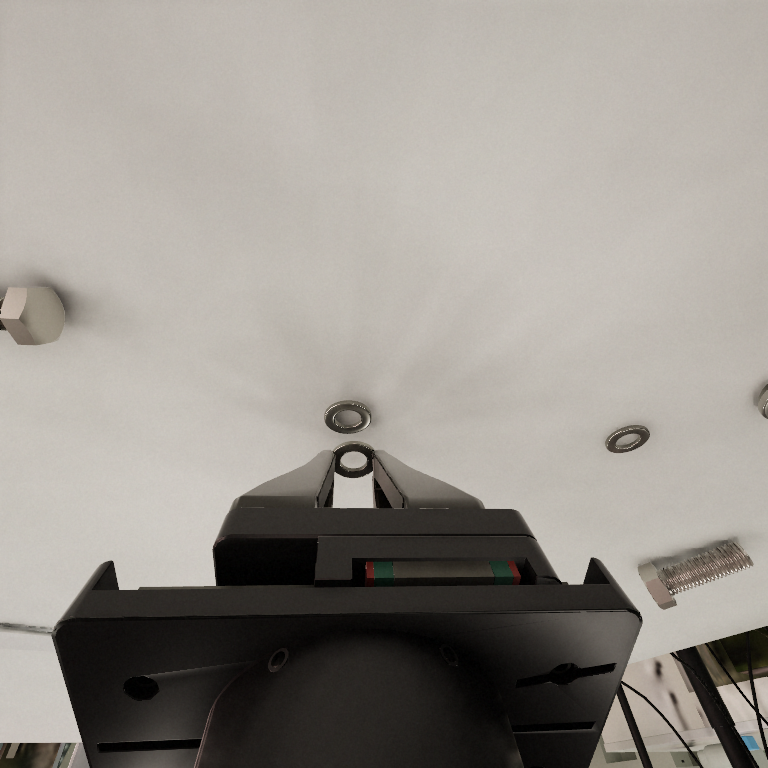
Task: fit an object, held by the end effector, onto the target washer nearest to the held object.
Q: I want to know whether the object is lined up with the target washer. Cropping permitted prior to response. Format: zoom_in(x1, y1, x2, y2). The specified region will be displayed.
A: zoom_in(290, 390, 390, 490)
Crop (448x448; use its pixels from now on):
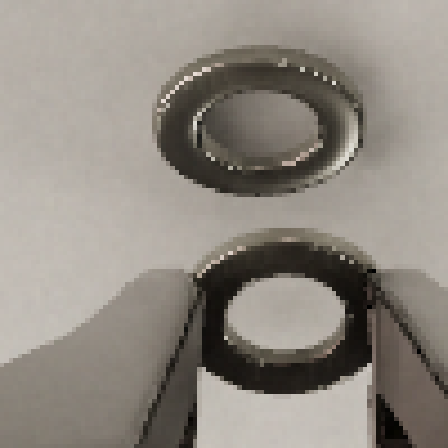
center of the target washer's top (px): x=260, y=133
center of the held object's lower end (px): x=286, y=307
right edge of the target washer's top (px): x=367, y=130
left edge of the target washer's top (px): x=151, y=135
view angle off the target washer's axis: 50 deg
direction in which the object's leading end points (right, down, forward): [-0.06, -0.56, 0.82]
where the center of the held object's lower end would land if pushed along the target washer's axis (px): x=284, y=207
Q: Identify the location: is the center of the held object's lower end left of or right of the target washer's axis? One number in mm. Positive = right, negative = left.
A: +2
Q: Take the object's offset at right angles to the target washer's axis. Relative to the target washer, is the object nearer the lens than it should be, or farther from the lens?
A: Farther
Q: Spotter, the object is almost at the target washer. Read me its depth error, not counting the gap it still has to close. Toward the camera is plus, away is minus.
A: -11 mm
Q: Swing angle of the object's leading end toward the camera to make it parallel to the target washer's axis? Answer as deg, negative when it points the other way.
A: +11
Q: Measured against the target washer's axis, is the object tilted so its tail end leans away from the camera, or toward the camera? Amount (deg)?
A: toward, 11 deg
